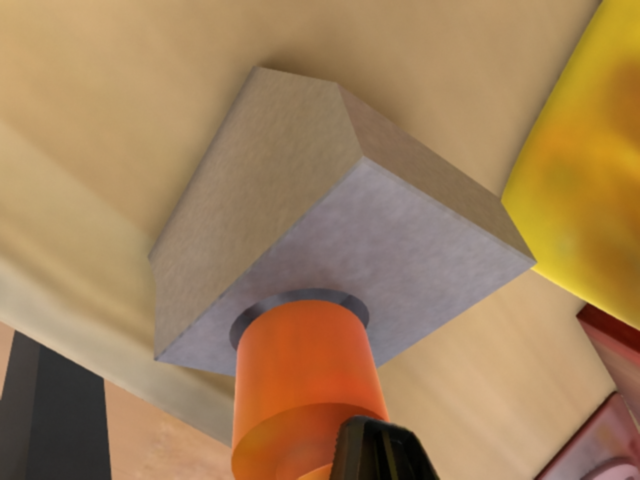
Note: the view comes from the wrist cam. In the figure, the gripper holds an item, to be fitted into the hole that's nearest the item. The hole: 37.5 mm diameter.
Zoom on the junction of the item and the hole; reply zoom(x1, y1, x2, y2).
zoom(100, 150, 430, 480)
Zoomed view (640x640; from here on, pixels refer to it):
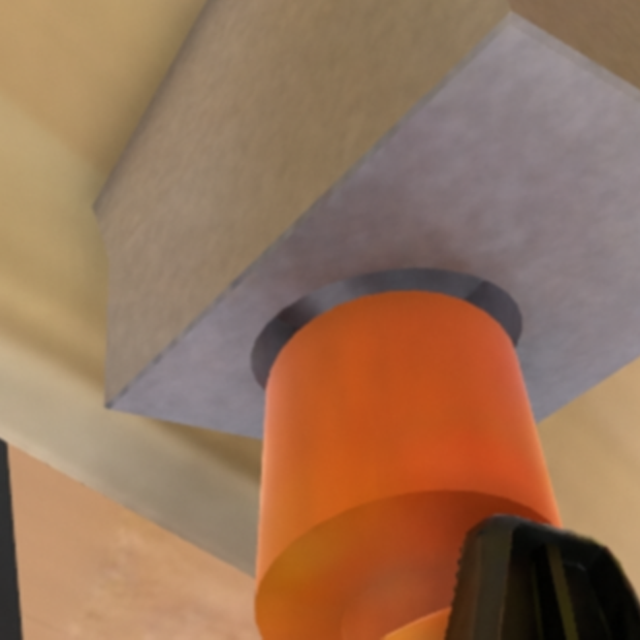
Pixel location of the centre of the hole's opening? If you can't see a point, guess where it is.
(389, 349)
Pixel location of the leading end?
(394, 388)
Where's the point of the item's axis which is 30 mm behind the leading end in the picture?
(429, 596)
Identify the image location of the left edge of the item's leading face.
(267, 412)
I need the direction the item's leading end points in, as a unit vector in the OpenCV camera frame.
[-0.15, -0.54, 0.83]
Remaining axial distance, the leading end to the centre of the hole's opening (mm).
7.2 mm
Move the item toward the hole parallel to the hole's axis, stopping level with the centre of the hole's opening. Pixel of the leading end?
(385, 341)
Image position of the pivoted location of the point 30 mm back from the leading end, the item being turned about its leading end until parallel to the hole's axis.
(437, 629)
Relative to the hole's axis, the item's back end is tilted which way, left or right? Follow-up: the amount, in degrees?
0°
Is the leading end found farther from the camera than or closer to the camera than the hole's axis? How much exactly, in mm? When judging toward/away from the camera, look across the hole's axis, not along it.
Closer, 2.1 mm
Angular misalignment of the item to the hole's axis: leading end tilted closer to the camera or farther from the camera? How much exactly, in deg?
Farther, 16°
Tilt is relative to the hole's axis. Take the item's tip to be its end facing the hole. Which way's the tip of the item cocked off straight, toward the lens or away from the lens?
Away
